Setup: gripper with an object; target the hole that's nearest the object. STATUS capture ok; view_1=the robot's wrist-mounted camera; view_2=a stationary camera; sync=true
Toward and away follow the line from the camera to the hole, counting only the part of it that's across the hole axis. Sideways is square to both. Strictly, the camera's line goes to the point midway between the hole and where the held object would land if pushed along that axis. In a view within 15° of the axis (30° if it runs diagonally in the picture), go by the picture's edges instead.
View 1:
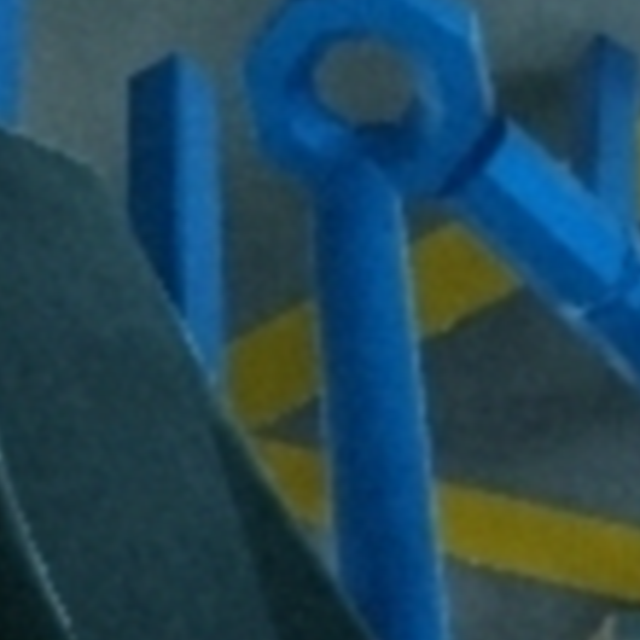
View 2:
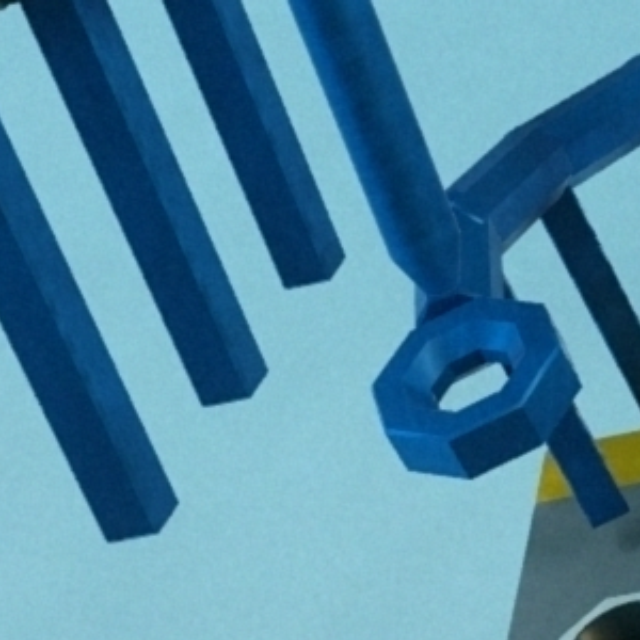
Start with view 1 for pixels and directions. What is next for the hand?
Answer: Swing the object's tail end 10° left and 12° to the near side, pivoting on its leading end. Move the object 1.7 mm to the near side. Then guide it straight in.
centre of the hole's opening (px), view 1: [361, 97]
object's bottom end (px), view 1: [350, 168]
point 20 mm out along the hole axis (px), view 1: [337, 244]
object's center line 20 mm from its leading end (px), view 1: [371, 392]
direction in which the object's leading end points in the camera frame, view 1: [0.02, -0.50, 0.87]
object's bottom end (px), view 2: [442, 289]
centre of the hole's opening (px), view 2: [464, 365]
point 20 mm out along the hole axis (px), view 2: [354, 177]
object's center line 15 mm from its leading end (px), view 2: [374, 116]
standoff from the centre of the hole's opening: 6.9 mm
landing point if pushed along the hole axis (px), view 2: [478, 352]
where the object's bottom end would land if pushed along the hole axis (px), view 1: [359, 120]

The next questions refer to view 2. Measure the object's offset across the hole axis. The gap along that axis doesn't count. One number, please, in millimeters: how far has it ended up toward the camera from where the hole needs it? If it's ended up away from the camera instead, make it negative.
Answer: -0.6 mm

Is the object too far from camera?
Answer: Yes

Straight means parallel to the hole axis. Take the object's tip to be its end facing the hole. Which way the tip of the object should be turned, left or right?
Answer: It should be turned to the right.
